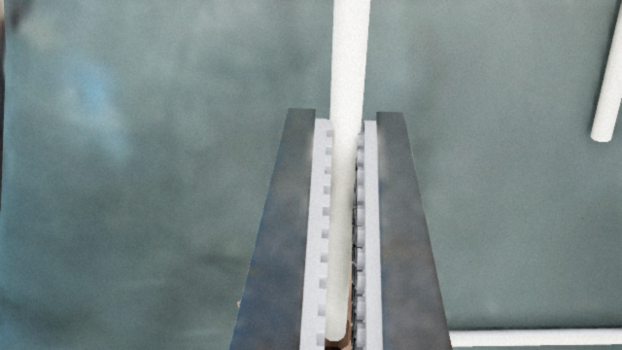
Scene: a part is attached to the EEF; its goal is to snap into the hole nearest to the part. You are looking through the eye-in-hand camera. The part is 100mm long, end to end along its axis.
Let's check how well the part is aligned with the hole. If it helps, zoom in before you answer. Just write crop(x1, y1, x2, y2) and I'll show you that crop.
crop(250, 210, 390, 350)
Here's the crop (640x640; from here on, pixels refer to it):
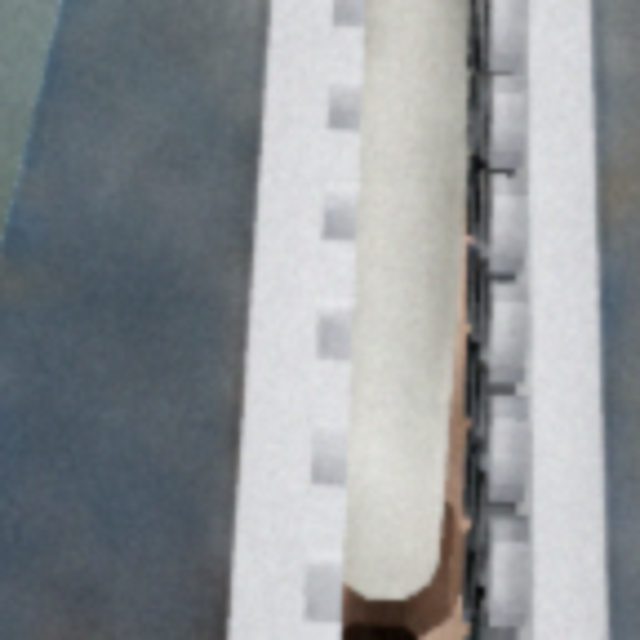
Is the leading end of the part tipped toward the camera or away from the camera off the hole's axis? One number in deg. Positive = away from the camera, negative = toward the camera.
-16
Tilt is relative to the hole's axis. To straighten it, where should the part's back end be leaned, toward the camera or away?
It should be leaned toward the camera.
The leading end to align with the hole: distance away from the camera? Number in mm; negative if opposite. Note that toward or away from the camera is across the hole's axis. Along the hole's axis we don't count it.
0.3
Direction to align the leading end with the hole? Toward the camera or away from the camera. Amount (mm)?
away, 0.3 mm
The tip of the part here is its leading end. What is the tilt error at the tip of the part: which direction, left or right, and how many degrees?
Left, 2°
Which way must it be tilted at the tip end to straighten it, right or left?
right
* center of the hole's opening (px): x=376, y=557
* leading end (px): x=385, y=556
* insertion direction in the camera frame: [0.03, 0.58, 0.82]
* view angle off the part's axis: 37 degrees
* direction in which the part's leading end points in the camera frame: [-0.01, 0.78, 0.63]
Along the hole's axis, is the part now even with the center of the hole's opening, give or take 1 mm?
yes
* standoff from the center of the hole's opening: 0.8 mm
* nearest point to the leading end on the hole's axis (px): x=376, y=551
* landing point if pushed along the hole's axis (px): x=385, y=562
